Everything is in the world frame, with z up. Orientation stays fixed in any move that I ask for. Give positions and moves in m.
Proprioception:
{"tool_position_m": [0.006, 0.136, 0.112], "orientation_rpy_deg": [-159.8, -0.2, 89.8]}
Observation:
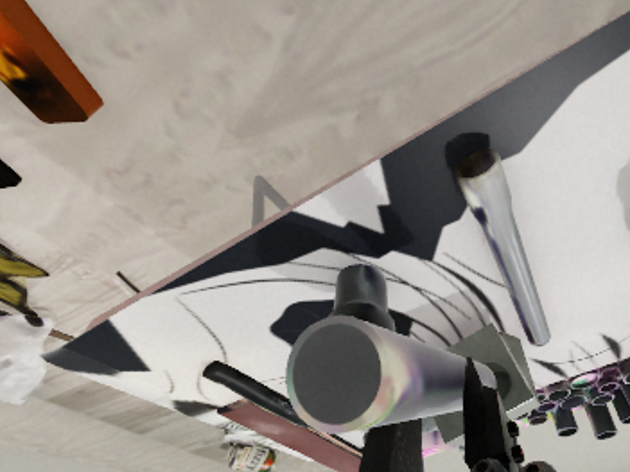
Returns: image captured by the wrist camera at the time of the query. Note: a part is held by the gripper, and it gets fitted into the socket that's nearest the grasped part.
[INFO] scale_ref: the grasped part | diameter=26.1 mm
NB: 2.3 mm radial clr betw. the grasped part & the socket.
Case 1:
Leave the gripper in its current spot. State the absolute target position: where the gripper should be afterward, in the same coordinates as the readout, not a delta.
[0.006, 0.136, 0.112]
